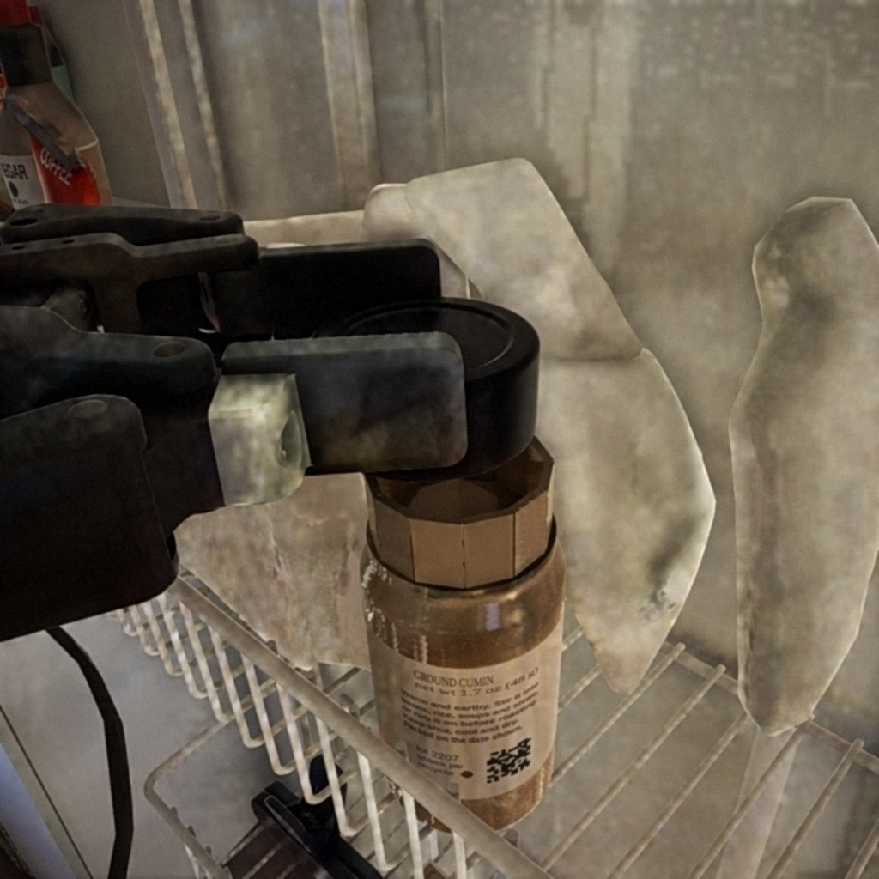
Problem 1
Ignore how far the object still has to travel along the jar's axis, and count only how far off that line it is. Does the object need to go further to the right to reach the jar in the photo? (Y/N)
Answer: Y

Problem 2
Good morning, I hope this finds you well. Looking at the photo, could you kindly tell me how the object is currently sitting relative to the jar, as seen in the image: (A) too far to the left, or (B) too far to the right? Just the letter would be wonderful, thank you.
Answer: A

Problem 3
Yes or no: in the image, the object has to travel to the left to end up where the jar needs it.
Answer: No

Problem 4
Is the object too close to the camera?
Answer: No.

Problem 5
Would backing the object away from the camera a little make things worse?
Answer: Yes
